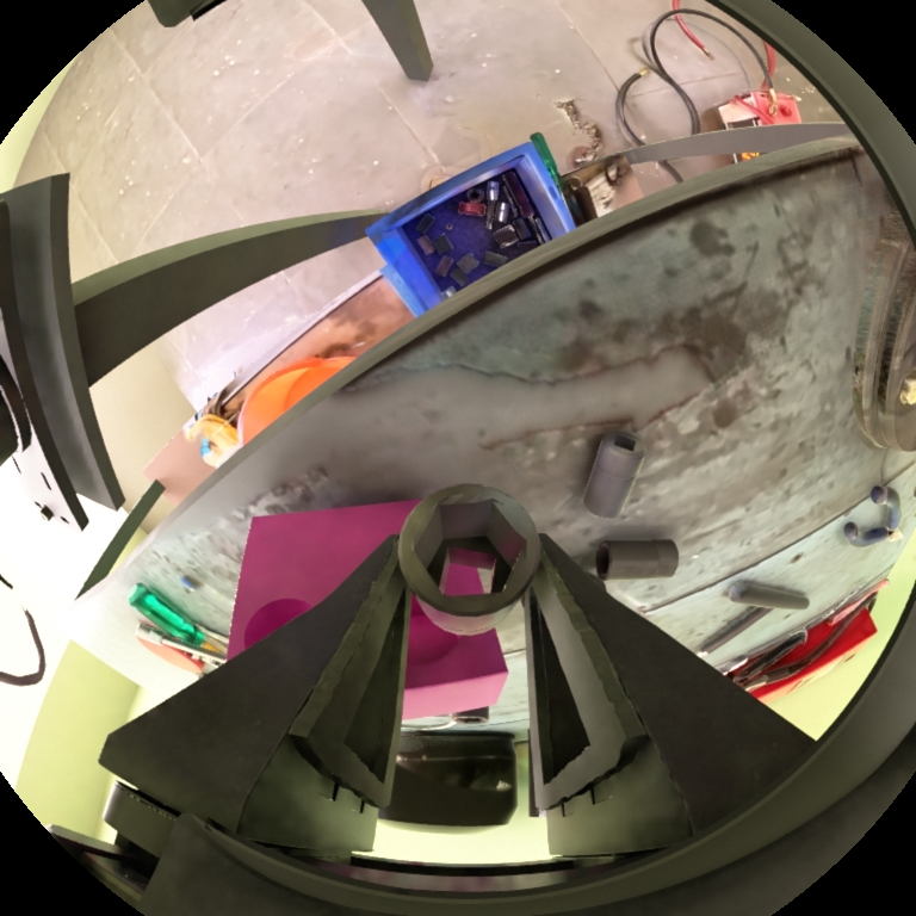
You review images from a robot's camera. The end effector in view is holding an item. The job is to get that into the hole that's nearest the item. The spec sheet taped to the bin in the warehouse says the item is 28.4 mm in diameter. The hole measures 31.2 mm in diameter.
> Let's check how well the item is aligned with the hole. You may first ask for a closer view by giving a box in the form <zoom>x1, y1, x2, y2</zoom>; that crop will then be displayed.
<zoom>330, 370, 670, 710</zoom>
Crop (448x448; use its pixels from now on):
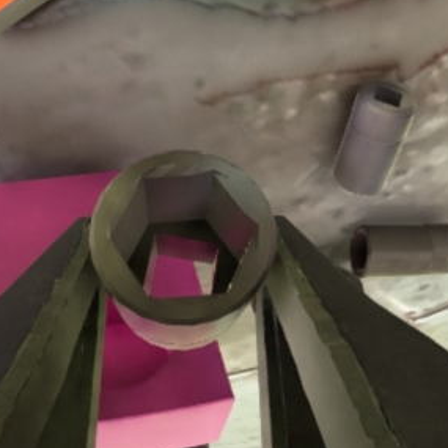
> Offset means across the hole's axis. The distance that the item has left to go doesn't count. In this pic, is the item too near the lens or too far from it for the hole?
Too near
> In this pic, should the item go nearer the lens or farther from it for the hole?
Farther
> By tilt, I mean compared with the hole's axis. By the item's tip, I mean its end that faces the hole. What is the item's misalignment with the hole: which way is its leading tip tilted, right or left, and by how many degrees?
Right, 3 degrees
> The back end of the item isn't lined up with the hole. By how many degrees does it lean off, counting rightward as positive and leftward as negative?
-3°
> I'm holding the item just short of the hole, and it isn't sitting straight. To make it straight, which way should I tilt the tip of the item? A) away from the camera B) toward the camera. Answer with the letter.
B
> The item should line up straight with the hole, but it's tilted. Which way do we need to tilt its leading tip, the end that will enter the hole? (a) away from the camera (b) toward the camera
b
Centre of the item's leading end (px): (180, 286)
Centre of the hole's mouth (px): (113, 334)
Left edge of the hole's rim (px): (53, 333)
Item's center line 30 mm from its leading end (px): (182, 246)
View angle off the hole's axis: 28°
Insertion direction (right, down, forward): [-0.02, 0.79, 0.61]
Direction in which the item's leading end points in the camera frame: [0.01, 0.53, 0.85]
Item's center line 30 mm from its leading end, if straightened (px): (186, 193)
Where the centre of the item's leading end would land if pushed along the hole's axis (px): (176, 338)
